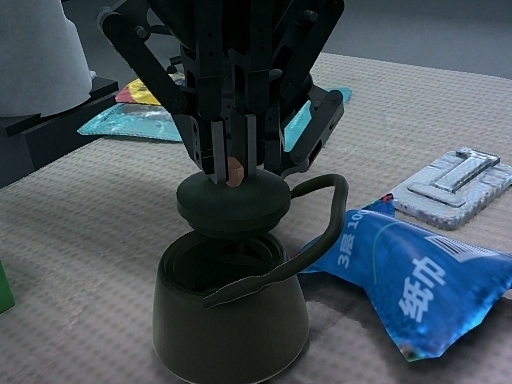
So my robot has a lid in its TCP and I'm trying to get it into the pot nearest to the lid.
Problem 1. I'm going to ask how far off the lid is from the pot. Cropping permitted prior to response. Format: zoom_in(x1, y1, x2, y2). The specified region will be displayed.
zoom_in(150, 120, 390, 360)
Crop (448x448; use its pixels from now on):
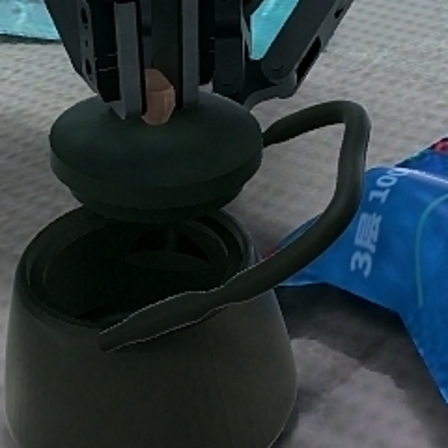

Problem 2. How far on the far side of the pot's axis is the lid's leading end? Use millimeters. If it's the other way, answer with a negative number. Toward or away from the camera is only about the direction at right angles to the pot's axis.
8.3

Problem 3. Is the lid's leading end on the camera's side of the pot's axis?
no

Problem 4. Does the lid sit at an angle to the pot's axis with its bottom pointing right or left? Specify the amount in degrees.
5 deg left

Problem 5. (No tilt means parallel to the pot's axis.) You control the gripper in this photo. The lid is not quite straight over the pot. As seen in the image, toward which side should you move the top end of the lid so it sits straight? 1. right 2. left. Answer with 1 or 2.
2
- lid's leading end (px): (156, 174)
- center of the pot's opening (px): (134, 254)
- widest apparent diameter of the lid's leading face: 179 px
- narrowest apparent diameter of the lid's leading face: 91 px
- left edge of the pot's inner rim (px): (25, 268)
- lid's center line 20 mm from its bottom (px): (155, 117)
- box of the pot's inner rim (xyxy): [26, 194, 243, 324]
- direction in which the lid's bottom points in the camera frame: [0.00, 0.88, 0.48]
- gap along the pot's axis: 23.6 mm
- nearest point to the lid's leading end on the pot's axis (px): (126, 192)
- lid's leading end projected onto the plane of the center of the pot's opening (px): (163, 236)
